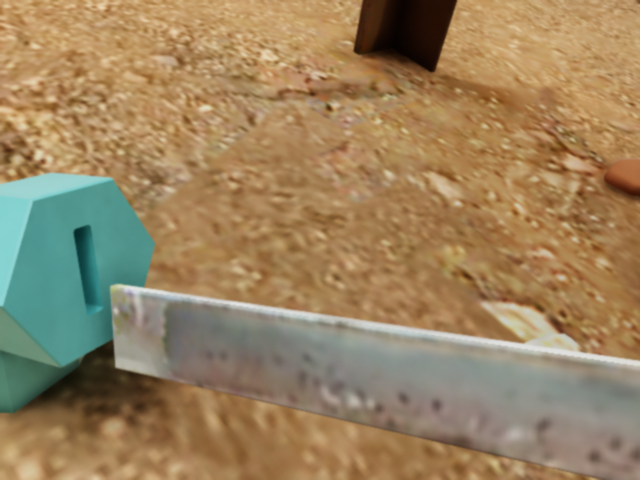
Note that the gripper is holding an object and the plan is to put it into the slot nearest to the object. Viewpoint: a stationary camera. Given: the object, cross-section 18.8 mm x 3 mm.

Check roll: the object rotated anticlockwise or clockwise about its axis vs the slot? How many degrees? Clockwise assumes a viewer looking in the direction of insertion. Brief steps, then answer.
Across its leading end, its midline runs from (113, 284) to (119, 366)
Matched to the slot, that would run from (109, 286) to (123, 364)
So it's rolled about 7° clockwise
Answer: 7° clockwise

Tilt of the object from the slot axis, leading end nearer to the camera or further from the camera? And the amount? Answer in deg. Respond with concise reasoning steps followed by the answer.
If it were straight, the object would be seen about 46° from end-on
It's seen about 46° from end-on
Its rear end leans 46 - 46 = 0°
Answer: 0°

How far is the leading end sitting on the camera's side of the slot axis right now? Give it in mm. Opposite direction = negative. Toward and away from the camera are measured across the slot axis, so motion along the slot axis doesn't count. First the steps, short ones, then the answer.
Leading end at (116, 326), slot at (88, 270)
Gap along the axis ≈ 8.5 mm
Pushed straight in, it lands at (89, 319)
Its miss has a component of 13.3 px further from the camera
Scale that way ≈ 3.4 px/mm
Offset = 13.3 / 3.4 = 3.9 mm
Answer: -3.9

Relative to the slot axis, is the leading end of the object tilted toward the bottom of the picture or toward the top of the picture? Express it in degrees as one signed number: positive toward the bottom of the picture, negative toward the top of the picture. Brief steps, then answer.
Leading end at (116, 326)
50 mm back along its center line: (316, 363)
If it were straight, that would be at (314, 372)
The difference has a component of 9.1 px toward the top of the picture
At about 5.52 px/mm, that's 9.1 / 5.52 = 1.6 mm
Its rear end leans asin(1.6 / 50) = 2° that way, so its leading end points toward the bottom of the picture
Answer: 2
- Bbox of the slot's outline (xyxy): [72, 223, 103, 316]
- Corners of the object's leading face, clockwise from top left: (108, 286), (119, 283), (124, 364), (114, 368)
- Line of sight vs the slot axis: 43°
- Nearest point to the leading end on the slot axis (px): (116, 275)
